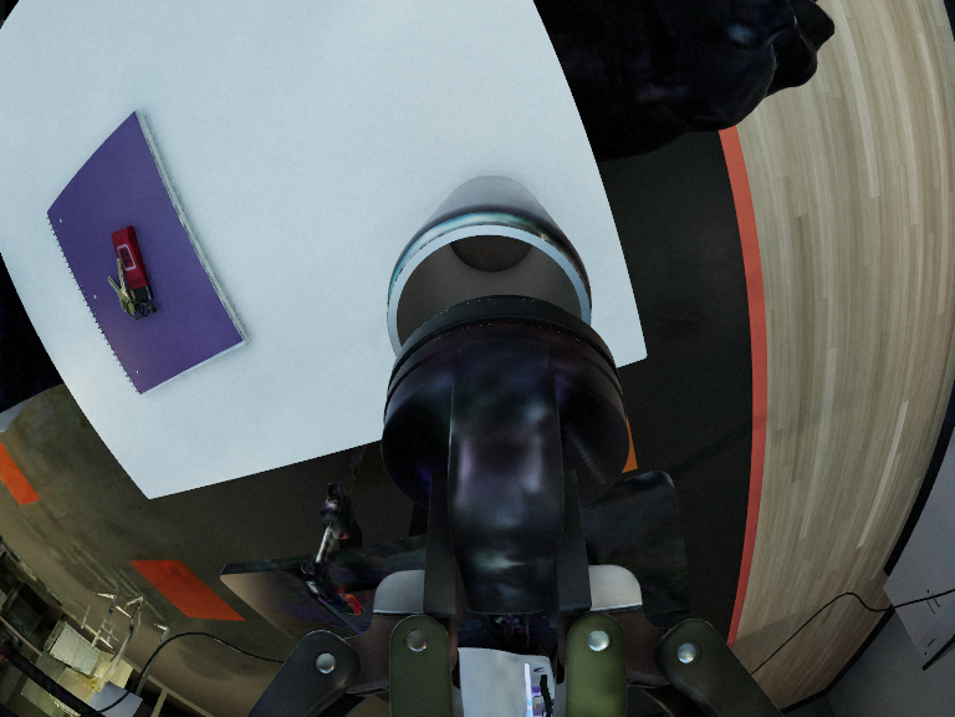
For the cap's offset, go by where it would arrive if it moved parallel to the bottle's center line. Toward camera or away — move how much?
12.8 mm toward the camera.

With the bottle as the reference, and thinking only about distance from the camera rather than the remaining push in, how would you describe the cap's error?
Further from the camera than the target

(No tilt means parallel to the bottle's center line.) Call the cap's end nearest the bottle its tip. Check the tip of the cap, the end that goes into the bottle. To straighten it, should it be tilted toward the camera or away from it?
Away from it

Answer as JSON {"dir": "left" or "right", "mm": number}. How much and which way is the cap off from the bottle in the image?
{"dir": "right", "mm": 5.3}

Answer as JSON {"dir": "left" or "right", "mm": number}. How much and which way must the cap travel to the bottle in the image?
{"dir": "left", "mm": 5.3}

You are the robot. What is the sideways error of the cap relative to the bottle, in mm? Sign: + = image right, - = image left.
+5.3 mm
